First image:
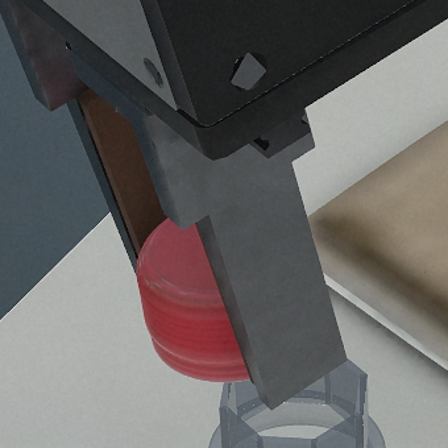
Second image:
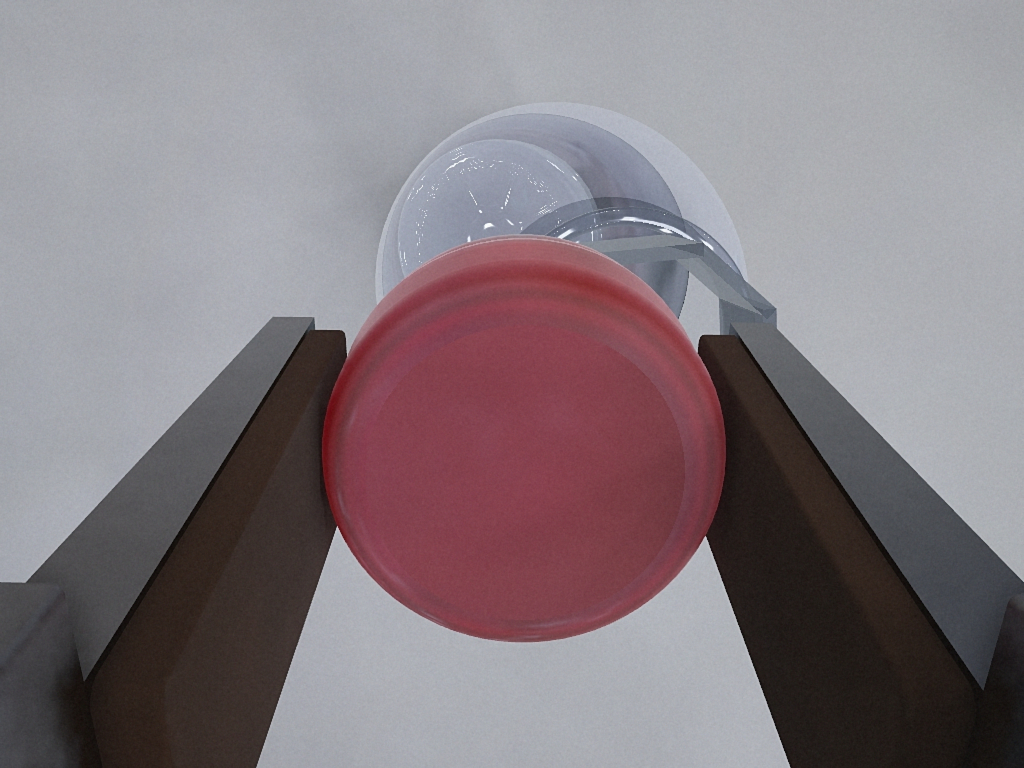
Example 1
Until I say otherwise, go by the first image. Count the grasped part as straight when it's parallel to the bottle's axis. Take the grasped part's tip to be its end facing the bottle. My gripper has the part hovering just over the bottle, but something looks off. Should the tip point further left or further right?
Further left.
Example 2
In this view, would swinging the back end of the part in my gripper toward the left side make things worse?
Yes
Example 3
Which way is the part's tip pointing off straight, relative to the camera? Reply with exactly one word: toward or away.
toward
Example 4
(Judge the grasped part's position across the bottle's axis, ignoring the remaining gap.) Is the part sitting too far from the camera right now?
Yes
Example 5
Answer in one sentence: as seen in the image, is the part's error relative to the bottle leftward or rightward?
Its error is leftward.
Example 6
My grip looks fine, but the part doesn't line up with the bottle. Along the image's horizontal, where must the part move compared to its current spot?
To the right of it.
